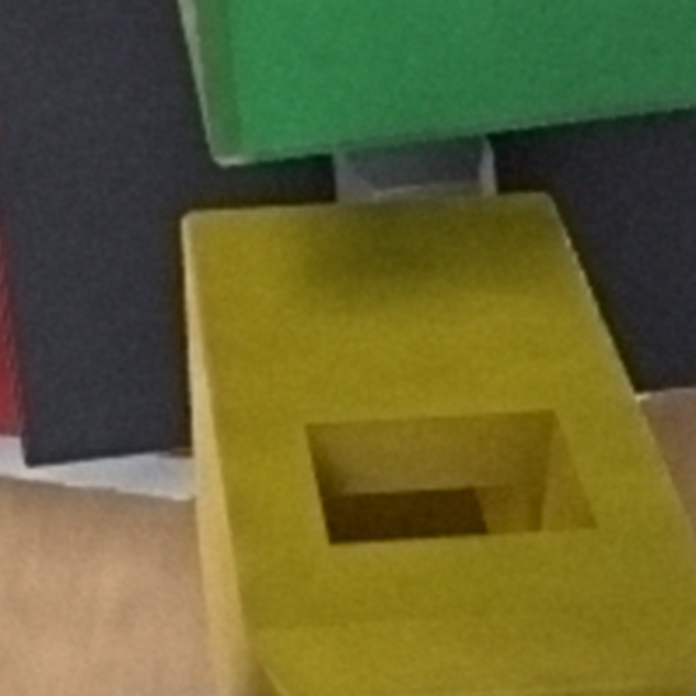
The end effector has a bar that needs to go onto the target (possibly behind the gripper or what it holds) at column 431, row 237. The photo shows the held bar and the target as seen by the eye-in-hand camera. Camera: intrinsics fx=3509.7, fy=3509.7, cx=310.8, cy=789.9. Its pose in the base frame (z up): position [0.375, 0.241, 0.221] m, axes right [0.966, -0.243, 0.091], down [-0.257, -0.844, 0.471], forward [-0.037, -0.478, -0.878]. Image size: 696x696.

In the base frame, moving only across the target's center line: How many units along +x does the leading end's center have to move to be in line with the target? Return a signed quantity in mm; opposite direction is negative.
4.4
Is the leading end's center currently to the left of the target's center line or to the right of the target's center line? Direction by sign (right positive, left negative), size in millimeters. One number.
-4.1
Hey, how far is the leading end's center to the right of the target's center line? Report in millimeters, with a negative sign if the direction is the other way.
-4.1
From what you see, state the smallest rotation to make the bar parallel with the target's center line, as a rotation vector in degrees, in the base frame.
[-1, 1, 0]
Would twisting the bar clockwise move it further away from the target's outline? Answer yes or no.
Yes
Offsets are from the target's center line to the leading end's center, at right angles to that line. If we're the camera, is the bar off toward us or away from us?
toward us
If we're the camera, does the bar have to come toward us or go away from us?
away from us
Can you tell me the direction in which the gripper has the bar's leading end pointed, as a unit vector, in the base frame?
[0.01, 0.01, -1.00]
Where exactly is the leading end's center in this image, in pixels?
(370, 372)
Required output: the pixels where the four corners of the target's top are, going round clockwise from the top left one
(362, 183), (490, 168), (499, 290), (372, 305)
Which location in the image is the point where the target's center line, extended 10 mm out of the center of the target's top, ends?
(459, 315)
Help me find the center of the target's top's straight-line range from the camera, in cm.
16.0 cm
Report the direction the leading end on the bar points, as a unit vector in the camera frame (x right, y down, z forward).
[-0.08, -0.48, 0.87]
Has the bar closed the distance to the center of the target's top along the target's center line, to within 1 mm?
No
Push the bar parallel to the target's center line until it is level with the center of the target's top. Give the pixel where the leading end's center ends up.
(315, 182)
